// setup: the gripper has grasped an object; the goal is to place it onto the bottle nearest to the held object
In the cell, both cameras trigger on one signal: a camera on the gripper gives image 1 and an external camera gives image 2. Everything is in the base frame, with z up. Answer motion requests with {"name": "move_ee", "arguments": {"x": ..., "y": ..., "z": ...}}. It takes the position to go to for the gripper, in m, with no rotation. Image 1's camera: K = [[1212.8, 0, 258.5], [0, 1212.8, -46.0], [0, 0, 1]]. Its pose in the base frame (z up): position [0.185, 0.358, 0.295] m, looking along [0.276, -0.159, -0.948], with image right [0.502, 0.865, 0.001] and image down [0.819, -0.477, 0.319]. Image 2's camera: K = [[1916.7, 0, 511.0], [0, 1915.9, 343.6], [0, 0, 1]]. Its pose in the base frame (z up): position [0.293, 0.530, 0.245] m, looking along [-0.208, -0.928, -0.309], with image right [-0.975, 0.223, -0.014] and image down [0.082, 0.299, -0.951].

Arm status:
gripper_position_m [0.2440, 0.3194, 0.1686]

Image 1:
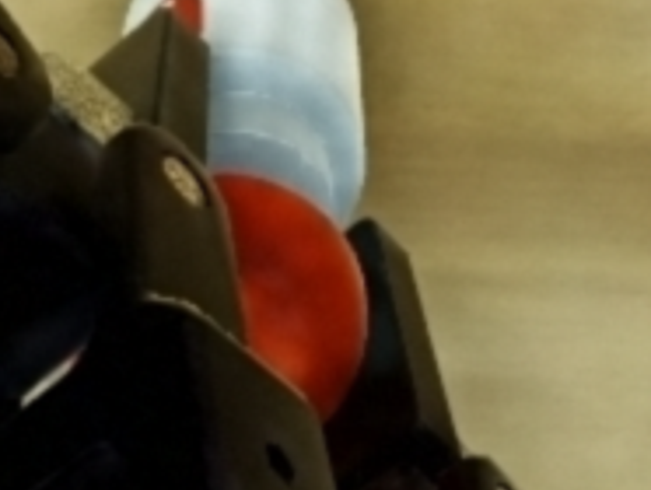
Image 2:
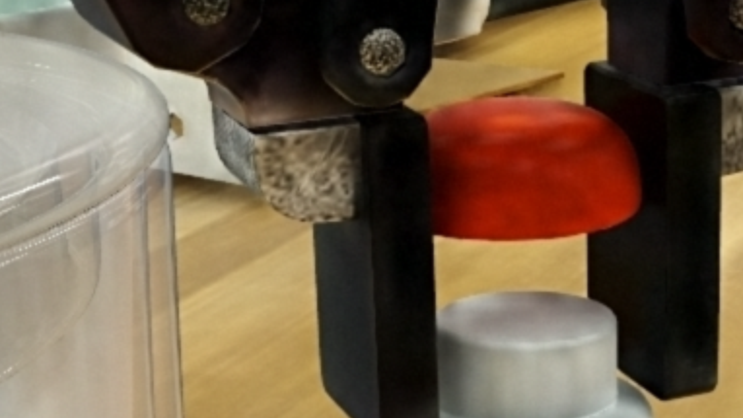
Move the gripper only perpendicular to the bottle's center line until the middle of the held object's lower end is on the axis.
{"name": "move_ee", "arguments": {"x": 0.2434, "y": 0.3216, "z": 0.1686}}
